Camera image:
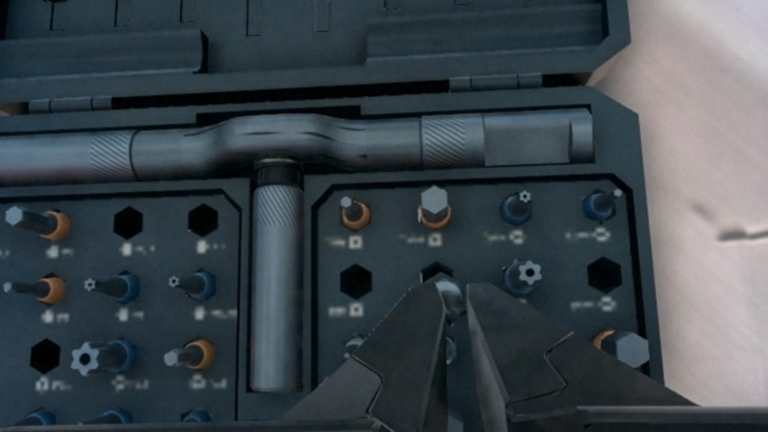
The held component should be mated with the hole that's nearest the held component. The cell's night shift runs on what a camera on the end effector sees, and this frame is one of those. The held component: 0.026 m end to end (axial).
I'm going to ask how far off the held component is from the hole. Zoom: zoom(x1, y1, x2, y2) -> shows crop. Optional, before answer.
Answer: zoom(380, 220, 490, 330)
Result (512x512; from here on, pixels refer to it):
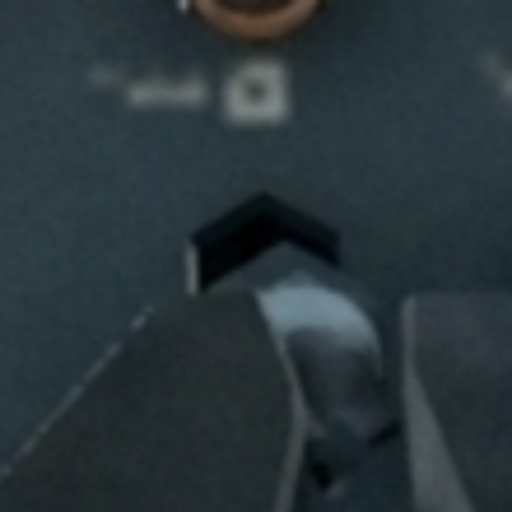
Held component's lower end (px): (285, 326)
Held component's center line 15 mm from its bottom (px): (314, 390)
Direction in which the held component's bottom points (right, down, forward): [0.02, -0.04, 1.00]
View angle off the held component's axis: 10 deg
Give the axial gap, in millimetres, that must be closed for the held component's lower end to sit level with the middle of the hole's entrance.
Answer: Unclear when looking along the axis: probably 6 to 21 mm. A side view would settle it.
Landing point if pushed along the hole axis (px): (284, 341)
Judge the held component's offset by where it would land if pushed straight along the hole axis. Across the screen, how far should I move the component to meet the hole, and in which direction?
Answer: 0.8 mm to the left
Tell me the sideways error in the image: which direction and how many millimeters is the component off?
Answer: Right, 0.8 mm
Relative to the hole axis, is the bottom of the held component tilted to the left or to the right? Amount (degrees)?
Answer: 3 deg left
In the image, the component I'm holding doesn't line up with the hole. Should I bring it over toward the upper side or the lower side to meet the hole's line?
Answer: upper
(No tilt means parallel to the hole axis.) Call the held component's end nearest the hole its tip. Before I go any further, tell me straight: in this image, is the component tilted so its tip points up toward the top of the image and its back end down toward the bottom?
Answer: Yes
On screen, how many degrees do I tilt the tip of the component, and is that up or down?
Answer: 12°, down
